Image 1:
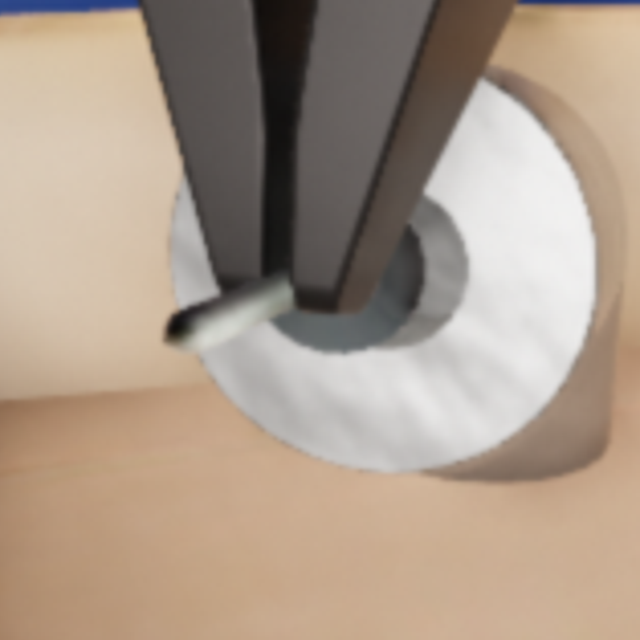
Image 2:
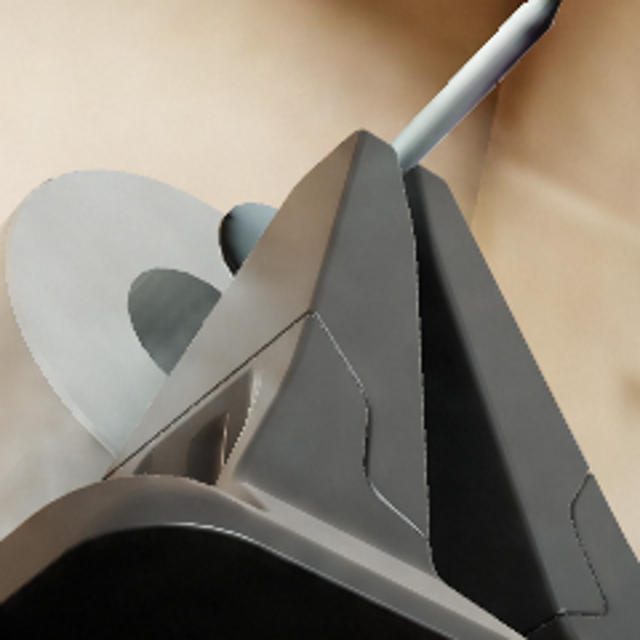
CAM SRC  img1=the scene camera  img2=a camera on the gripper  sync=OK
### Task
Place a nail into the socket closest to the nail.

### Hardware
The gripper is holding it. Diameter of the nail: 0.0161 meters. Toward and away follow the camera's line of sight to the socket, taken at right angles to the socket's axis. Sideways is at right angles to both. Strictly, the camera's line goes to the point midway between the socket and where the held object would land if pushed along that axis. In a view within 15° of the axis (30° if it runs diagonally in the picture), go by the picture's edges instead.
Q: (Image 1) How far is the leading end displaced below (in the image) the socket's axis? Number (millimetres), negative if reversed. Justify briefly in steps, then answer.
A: Leading end at (341, 266), socket at (383, 266)
Gap along the axis ≈ 11.1 mm
Pushed straight in, it lands at (370, 255)
Its miss has a component of 11.5 px toward the top of the picture
Scale that way ≈ 9.85 px/mm
Offset = 11.5 / 9.85 = 1.2 mm
So: -1.2
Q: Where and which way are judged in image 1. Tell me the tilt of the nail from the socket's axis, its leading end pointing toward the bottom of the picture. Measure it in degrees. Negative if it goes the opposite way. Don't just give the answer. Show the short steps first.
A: Leading end at (341, 266)
30 mm back along its center line: (230, 315)
If it were straight, that would be at (230, 310)
The difference has a component of 4.7 px toward the bottom of the picture
At about 13.7 px/mm, that's 4.7 / 13.7 = 0.3 mm
Its tail end leans asin(0.3 / 30) = 1° that way, so its leading end points toward the top of the picture
So: -1
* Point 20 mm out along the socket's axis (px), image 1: (329, 290)
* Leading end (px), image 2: (280, 278)
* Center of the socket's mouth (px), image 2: (200, 336)
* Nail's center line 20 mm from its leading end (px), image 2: (413, 138)
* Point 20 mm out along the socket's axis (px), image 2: (325, 205)
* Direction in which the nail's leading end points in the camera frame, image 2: [-0.61, 0.68, 0.40]
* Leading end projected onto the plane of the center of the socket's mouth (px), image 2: (212, 349)
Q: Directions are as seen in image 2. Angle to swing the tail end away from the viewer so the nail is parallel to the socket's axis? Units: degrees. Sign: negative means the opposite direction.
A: -1
